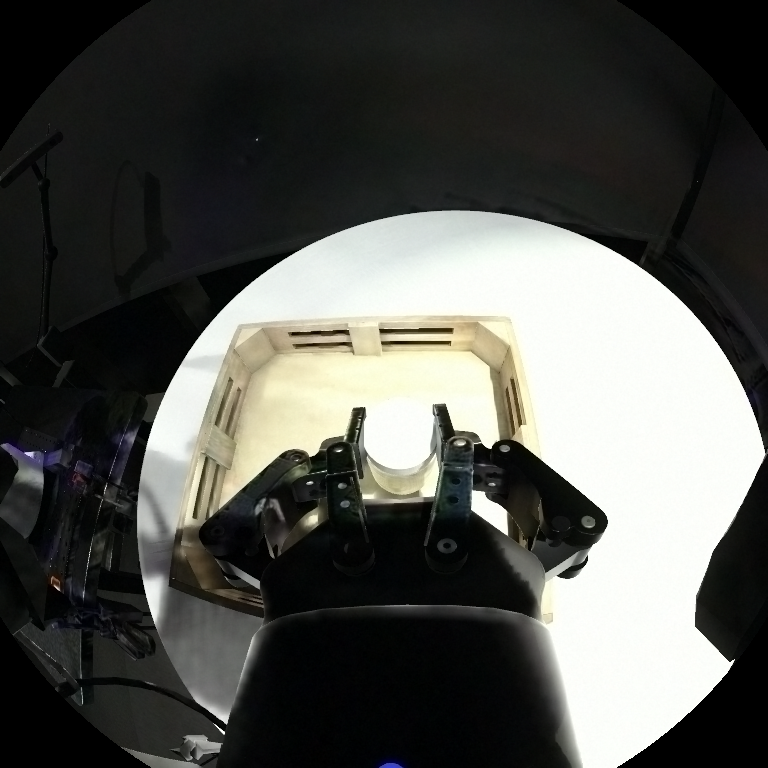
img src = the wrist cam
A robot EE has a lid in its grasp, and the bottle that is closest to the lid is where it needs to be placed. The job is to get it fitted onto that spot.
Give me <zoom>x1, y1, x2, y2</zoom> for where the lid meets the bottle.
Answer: <zoom>290, 330, 480, 520</zoom>
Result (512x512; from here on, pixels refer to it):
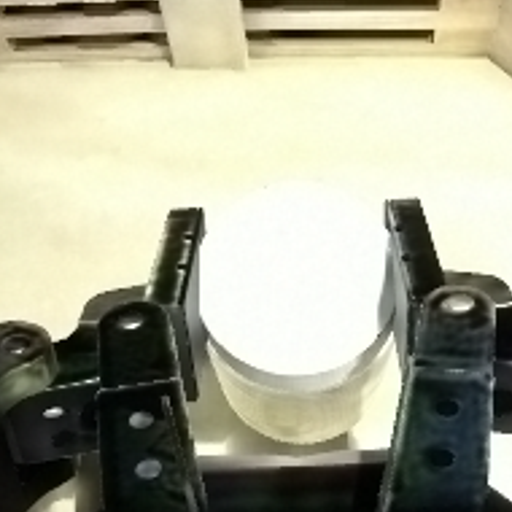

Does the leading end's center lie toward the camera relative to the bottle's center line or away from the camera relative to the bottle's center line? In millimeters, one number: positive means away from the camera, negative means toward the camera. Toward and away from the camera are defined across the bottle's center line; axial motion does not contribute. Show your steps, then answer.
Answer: Leading end at (298, 295), bottle at (295, 243)
Gap along the axis ≈ 19.1 mm
Pushed straight on, it lands at (301, 327)
Its miss has a component of 84.2 px toward the camera
Scale that way ≈ 4.05 px/mm
Offset = 84.2 / 4.05 = 20.8 mm
So: -20.8
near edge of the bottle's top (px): (301, 314)
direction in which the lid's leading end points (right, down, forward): [0.08, 0.52, 0.85]
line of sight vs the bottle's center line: 26 deg
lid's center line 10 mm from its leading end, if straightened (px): (296, 275)
